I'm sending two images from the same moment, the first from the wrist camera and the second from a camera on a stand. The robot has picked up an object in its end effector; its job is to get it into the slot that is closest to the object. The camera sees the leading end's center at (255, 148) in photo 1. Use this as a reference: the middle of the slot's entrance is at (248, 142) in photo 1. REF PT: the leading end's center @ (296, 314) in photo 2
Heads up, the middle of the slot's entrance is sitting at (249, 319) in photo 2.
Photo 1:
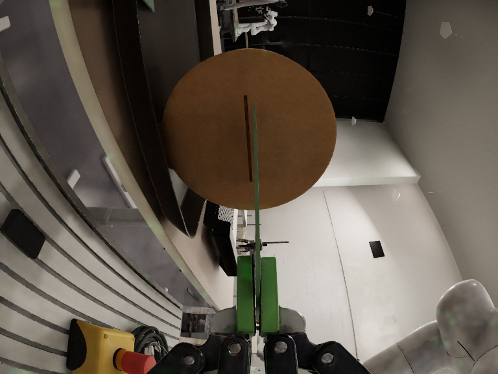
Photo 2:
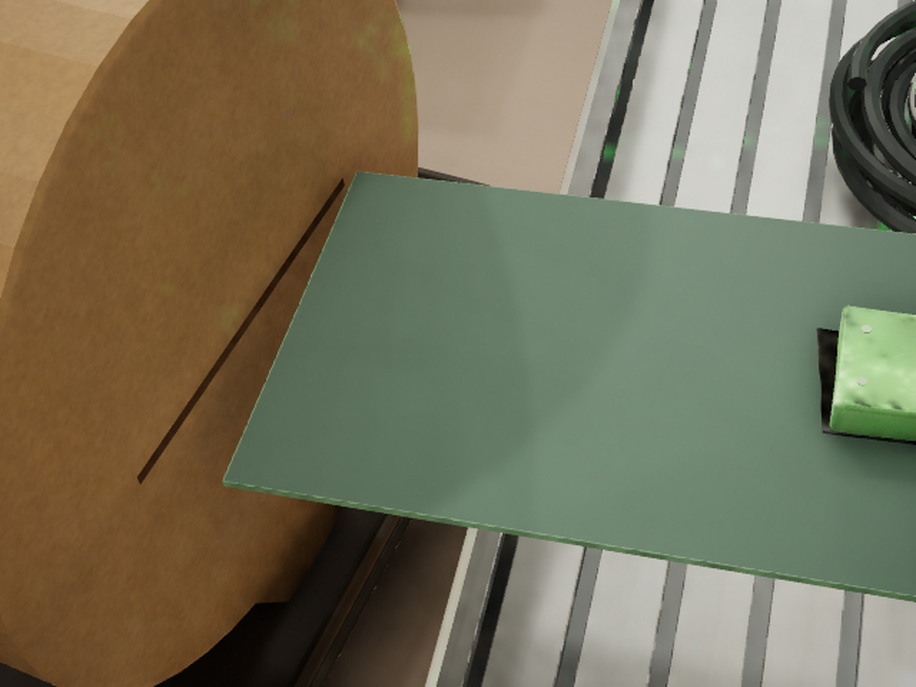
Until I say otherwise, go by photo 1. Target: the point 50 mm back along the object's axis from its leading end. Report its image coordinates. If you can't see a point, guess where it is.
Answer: (256, 194)
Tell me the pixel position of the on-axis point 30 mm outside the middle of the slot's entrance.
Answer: (247, 158)
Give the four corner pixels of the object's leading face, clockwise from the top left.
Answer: (253, 102), (255, 102), (256, 183), (254, 183)
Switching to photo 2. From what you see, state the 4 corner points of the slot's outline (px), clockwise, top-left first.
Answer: (342, 177), (344, 185), (140, 485), (136, 477)
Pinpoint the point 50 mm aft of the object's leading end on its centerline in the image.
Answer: (553, 349)
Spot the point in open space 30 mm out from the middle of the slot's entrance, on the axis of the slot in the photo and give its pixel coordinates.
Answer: (385, 362)
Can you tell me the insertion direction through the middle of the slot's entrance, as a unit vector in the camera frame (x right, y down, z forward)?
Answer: [-0.91, -0.28, 0.32]
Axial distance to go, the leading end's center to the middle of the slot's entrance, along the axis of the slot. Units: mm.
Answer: 11.4 mm
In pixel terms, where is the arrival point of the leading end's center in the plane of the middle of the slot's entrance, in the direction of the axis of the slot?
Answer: (244, 298)
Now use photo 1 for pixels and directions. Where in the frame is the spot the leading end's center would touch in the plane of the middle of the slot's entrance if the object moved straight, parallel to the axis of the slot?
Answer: (255, 142)
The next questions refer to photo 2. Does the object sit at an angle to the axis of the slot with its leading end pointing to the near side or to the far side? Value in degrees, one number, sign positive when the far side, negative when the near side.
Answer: -5.4
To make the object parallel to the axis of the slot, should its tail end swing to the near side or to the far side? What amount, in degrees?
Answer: Near side, 5.4°
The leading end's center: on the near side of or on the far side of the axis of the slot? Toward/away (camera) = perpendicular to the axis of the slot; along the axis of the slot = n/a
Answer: Near side
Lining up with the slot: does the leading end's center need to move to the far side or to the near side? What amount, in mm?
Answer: Far side, 4.6 mm
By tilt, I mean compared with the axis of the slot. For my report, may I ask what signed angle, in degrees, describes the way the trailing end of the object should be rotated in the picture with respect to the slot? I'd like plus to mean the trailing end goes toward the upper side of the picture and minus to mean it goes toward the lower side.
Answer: -8.9°
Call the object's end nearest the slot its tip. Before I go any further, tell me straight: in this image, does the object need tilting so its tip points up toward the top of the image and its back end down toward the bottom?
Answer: Yes
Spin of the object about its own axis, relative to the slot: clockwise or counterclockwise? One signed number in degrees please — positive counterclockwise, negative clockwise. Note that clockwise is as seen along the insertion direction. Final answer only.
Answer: -2.0
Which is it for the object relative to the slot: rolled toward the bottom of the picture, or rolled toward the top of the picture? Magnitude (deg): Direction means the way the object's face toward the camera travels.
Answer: Up, 2.0°
